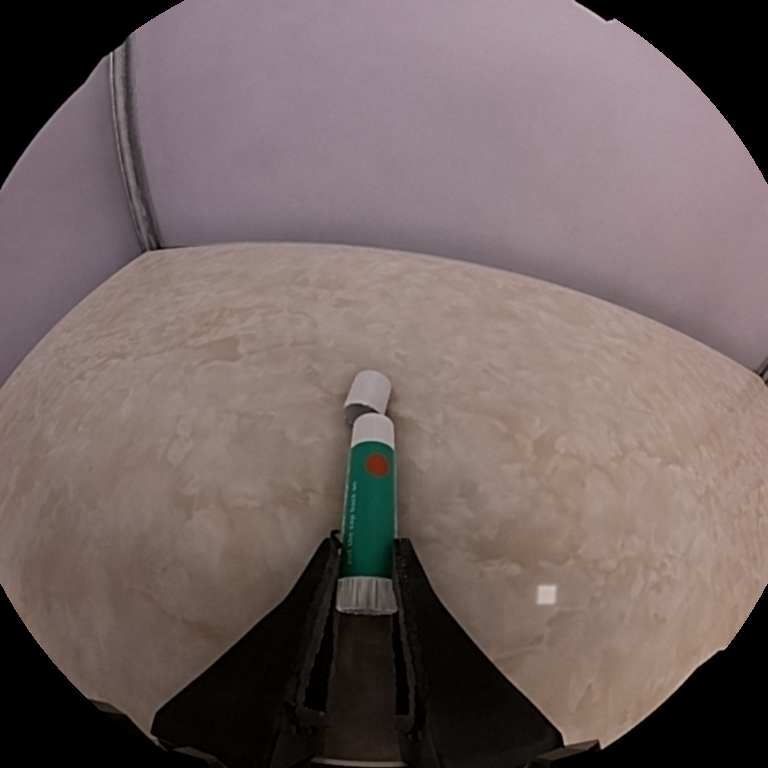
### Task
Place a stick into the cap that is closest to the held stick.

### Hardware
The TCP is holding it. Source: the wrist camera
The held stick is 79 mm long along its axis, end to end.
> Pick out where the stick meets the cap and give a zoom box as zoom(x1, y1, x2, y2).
zoom(250, 360, 490, 600)
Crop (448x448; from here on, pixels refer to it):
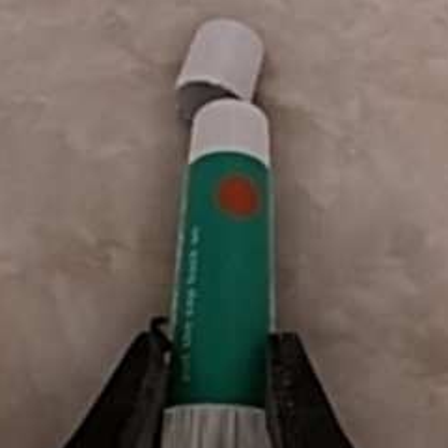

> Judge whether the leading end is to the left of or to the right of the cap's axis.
Right

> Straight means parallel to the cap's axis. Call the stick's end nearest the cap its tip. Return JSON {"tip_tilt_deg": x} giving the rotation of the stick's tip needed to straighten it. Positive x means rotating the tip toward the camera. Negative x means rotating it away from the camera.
{"tip_tilt_deg": 9}

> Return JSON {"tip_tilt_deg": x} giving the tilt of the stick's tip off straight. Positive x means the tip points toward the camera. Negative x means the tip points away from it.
{"tip_tilt_deg": -9}

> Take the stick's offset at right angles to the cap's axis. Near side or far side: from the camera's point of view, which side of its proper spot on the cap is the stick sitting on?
Near side

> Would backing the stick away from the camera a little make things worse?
No

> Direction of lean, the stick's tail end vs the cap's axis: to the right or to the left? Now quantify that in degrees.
Right, 10°

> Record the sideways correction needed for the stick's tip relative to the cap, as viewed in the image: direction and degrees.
Right, 10°

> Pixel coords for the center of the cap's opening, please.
(209, 105)

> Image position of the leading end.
(230, 124)

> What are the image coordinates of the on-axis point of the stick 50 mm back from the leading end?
(222, 319)

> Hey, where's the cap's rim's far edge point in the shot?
(203, 124)

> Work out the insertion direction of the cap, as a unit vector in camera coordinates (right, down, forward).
[0.22, -0.71, 0.67]

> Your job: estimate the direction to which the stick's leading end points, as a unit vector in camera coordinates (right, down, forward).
[0.01, -0.64, 0.77]

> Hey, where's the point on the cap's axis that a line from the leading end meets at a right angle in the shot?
(203, 122)

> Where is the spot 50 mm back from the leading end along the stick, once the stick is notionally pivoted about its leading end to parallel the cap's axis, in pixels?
(171, 321)

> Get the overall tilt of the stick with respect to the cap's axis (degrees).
14°
